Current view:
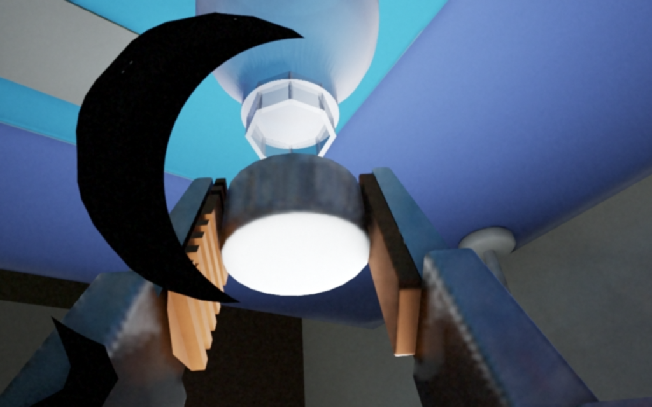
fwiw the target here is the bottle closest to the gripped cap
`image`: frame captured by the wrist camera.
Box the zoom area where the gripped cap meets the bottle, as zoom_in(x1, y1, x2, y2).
zoom_in(170, 0, 510, 340)
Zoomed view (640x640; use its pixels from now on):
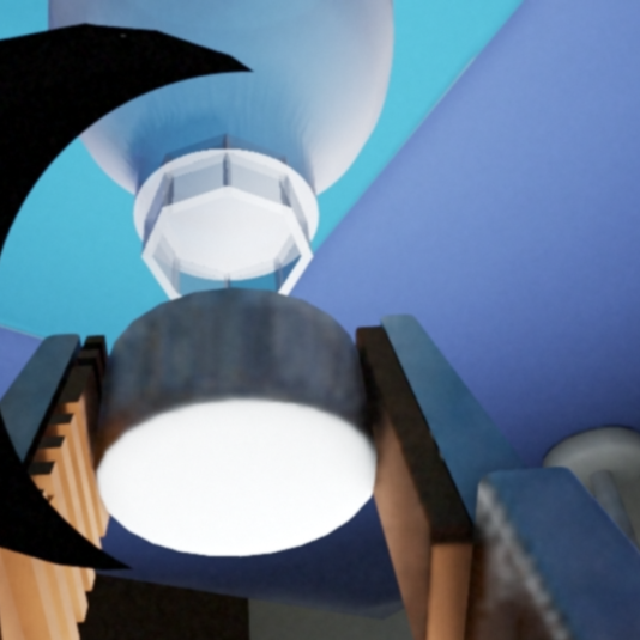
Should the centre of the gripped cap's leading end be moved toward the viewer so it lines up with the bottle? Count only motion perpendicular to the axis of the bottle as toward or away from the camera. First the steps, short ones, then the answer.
Leading end at (235, 376), bottle at (228, 257)
Gap along the axis ≈ 26.3 mm
Pushed straight on, it lands at (230, 229)
Its miss has a component of 27.8 px toward the viewer
Scale that way ≈ 5.3 px/mm
Offset = 27.8 / 5.3 = 5.2 mm
=> No
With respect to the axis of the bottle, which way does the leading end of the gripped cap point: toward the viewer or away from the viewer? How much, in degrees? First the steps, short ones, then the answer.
If it were straight, the gripped cap would be seen about 52° from end-on
It's seen about 48° from end-on
Its back end leans 52 - 48 = 4° toward the viewer, so its leading end points away from the viewer
=> Away, 4 deg
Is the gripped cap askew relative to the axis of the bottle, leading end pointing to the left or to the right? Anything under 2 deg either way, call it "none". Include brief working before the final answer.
Leading end at (235, 376)
10 mm back along its center line: (237, 444)
If it were straight, that would be at (237, 447)
The difference has a component of 0.2 px to the right
At about 9.1 px/mm, that's 0.2 / 9.1 = 0.0 mm
Its back end leans asin(0.0 / 10) = 0° that way
=> none
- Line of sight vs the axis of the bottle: 43 deg
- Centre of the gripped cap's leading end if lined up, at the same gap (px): (232, 402)
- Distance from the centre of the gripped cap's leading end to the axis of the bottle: 5.3 mm
